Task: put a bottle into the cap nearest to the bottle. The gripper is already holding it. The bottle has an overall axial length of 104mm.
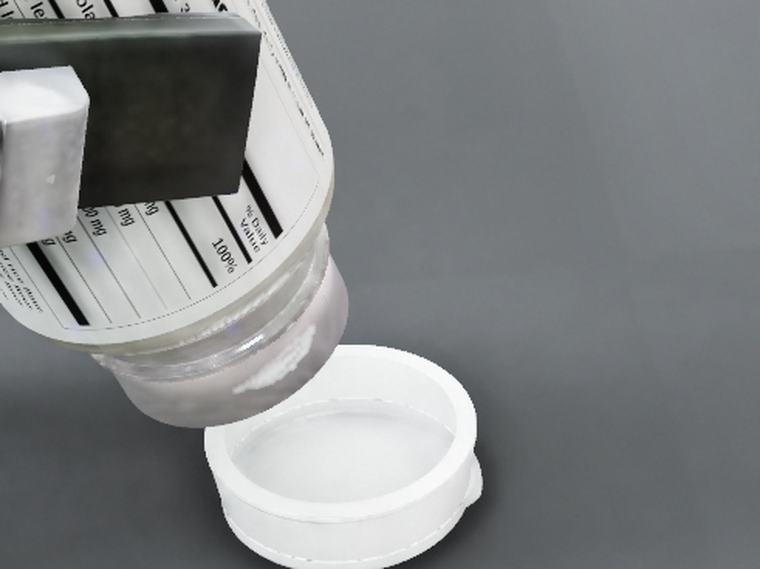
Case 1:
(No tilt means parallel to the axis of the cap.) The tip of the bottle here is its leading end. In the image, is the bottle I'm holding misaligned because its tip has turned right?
Yes

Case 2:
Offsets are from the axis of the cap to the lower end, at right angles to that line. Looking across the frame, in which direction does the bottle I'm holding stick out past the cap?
To the left.

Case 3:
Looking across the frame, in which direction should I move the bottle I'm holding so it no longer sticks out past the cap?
To the right.

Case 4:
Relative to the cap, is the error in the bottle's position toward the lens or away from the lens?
Toward the lens

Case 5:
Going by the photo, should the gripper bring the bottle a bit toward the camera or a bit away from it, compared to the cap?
A bit away from the camera, 0.8 mm.

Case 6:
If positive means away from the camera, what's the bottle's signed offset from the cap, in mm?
-0.8 mm

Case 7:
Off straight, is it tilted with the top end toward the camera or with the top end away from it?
Top toward

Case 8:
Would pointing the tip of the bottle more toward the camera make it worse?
No
